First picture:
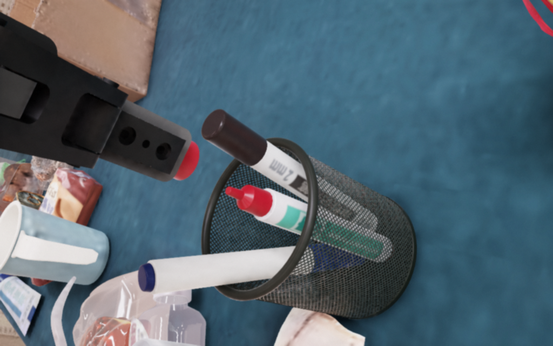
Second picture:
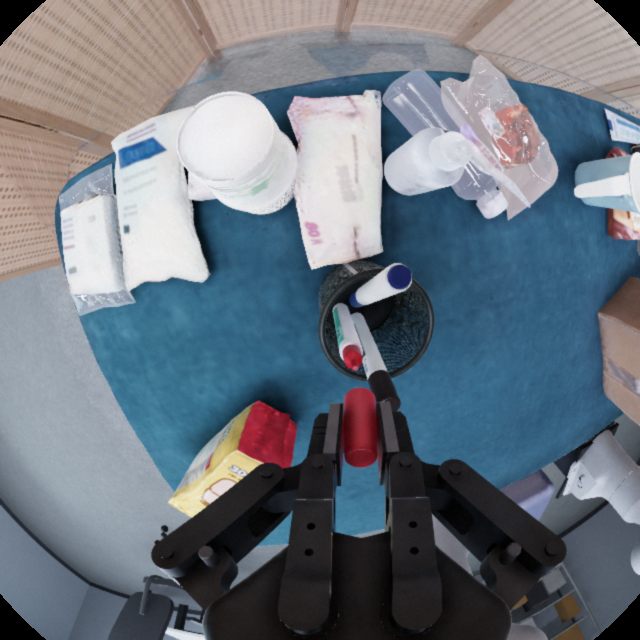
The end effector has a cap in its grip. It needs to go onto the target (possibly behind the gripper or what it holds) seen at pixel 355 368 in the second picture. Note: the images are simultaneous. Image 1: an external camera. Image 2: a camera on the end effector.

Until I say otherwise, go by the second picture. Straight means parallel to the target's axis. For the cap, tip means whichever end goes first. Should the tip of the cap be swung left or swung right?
It should be swung left.
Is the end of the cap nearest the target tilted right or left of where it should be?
right
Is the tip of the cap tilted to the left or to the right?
The tip is tilted to the right.
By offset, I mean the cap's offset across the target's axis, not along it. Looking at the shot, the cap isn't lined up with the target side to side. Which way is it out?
Left
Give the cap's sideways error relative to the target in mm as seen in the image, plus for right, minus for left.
-3.4 mm
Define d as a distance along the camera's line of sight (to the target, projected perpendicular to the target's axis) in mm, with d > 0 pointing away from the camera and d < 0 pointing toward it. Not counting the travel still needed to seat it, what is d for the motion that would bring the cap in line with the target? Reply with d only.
-4.7
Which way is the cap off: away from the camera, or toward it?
away
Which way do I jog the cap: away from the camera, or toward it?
toward
